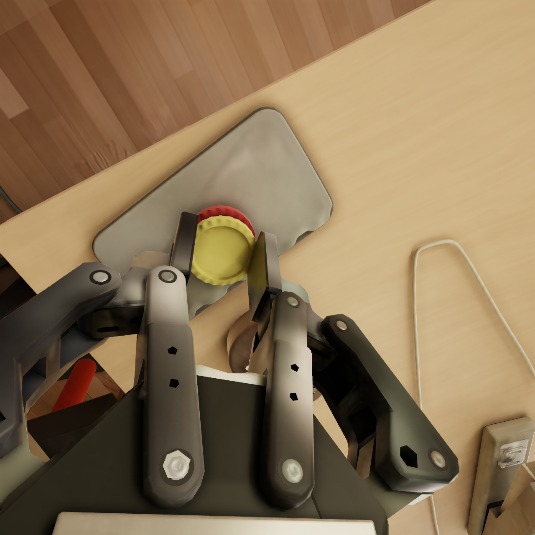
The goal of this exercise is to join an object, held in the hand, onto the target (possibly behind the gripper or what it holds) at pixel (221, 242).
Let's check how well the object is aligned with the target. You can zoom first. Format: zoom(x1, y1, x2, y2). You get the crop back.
zoom(150, 180, 280, 310)
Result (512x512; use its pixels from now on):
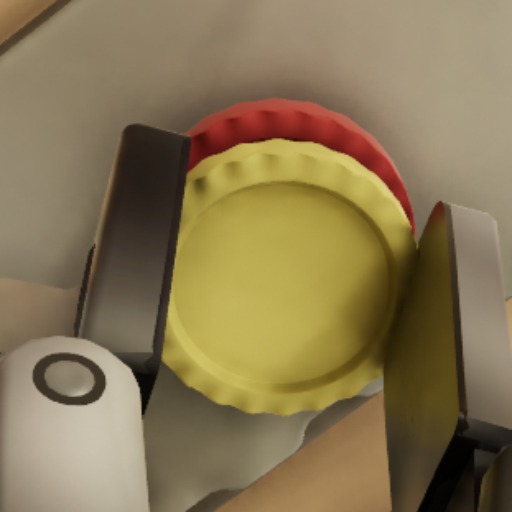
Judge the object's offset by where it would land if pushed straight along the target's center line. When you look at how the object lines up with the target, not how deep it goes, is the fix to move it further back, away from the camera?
No
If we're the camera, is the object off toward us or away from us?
away from us
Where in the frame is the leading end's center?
(280, 271)
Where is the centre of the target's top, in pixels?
(280, 246)
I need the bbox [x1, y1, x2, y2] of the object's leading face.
[139, 138, 416, 393]
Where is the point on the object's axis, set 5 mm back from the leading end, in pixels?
(282, 287)
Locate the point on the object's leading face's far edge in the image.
(292, 393)
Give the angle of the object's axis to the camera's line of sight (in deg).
22 degrees
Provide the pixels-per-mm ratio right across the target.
8.7
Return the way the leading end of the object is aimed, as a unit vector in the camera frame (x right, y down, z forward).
[-0.17, -0.42, 0.89]
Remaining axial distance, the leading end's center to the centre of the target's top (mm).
2 mm
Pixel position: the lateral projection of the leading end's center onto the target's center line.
(280, 251)
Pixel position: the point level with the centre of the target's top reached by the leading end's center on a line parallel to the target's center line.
(279, 266)
